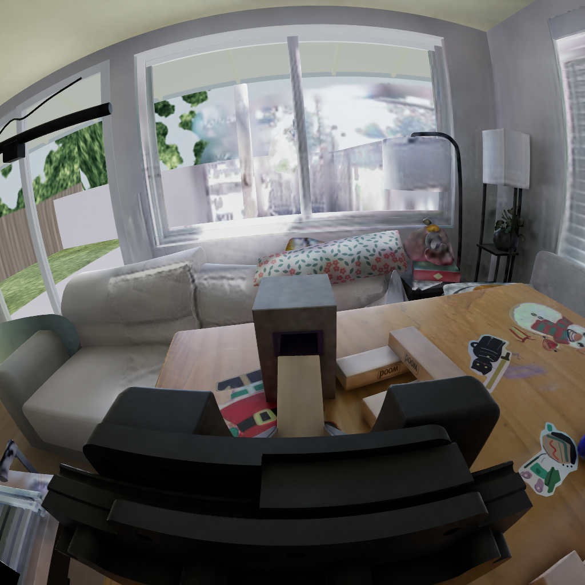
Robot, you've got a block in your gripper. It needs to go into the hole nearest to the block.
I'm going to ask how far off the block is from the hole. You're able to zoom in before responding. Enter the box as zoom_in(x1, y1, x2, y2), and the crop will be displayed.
zoom_in(220, 280, 400, 460)
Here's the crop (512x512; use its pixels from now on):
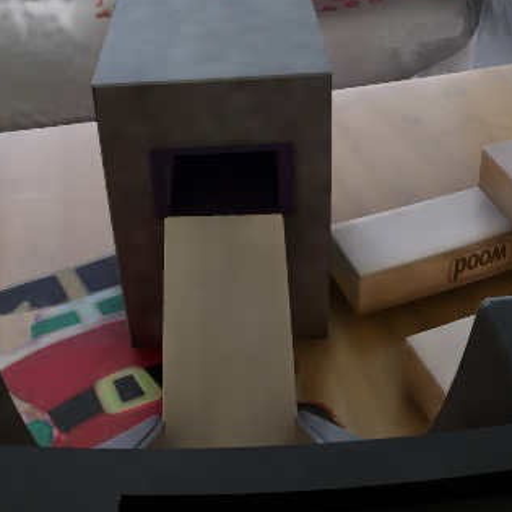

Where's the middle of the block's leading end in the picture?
(223, 231)

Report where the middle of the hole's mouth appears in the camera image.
(223, 182)

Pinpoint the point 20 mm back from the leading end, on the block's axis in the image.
(226, 316)

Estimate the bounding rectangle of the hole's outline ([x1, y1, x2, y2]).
[163, 150, 280, 213]

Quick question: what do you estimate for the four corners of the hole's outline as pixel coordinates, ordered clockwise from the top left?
(163, 155), (279, 150), (280, 208), (169, 213)

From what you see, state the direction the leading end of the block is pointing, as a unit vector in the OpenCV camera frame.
[-0.02, -0.73, 0.68]

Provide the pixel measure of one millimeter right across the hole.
4.4

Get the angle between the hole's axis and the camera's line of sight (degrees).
33

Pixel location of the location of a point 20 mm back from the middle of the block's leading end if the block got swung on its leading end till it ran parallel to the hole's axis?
(224, 291)

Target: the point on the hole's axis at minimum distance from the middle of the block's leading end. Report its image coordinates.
(223, 222)

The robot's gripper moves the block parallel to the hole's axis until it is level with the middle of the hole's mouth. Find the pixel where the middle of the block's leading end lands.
(223, 191)

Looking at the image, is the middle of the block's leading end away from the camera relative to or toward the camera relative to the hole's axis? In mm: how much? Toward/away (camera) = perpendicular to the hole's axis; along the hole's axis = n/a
2 mm away

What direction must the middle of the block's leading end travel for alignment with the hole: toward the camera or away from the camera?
Toward

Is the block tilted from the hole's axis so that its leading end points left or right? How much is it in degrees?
1° left

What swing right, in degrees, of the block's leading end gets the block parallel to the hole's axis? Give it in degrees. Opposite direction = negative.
1

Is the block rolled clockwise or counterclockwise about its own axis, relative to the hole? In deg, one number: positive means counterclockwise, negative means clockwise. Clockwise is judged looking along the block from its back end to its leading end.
-2

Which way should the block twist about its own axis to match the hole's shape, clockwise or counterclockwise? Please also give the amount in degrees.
2° counterclockwise

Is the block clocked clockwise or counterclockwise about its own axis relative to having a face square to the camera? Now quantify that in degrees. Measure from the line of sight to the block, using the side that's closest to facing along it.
1° clockwise

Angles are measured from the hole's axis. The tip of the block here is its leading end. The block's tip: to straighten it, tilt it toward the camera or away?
Away, by 24°.

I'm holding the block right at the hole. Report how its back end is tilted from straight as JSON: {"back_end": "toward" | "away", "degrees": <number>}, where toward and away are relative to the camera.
{"back_end": "away", "degrees": 24}
